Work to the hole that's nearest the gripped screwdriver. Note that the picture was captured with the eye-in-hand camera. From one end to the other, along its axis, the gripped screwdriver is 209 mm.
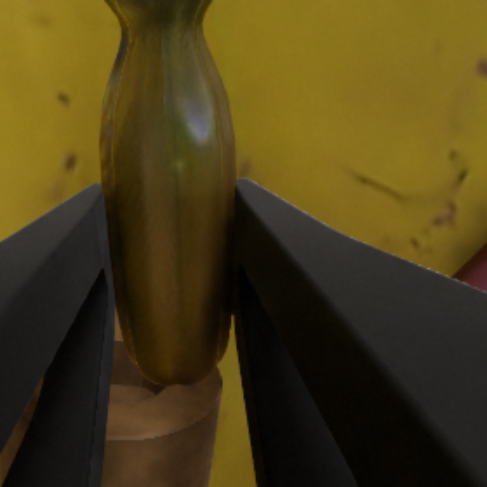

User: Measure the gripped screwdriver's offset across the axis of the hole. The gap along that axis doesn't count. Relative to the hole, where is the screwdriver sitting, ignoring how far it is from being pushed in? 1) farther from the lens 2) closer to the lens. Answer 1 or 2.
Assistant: 2
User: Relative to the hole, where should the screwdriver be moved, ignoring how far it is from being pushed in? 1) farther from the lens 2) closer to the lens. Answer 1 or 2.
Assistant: 1
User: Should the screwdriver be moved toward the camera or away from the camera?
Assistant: away from the camera
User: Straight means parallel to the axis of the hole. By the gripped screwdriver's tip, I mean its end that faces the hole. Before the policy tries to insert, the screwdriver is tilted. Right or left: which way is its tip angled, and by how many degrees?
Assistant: Right, 9 degrees
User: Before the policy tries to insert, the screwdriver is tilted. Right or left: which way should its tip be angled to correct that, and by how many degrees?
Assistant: Left, 9 degrees
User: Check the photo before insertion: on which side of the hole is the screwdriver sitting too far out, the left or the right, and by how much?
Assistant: The right, 11.9 mm
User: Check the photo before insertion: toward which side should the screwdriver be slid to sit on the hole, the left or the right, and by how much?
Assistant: The left, 11.9 mm
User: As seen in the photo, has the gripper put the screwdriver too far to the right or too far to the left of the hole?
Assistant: It has put it too far to the right.
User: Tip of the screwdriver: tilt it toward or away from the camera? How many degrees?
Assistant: Toward, 10°
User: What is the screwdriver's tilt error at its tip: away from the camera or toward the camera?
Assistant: The tip is off by 10° away from the camera.
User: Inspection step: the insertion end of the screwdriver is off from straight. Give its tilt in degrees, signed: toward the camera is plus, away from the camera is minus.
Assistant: -10°
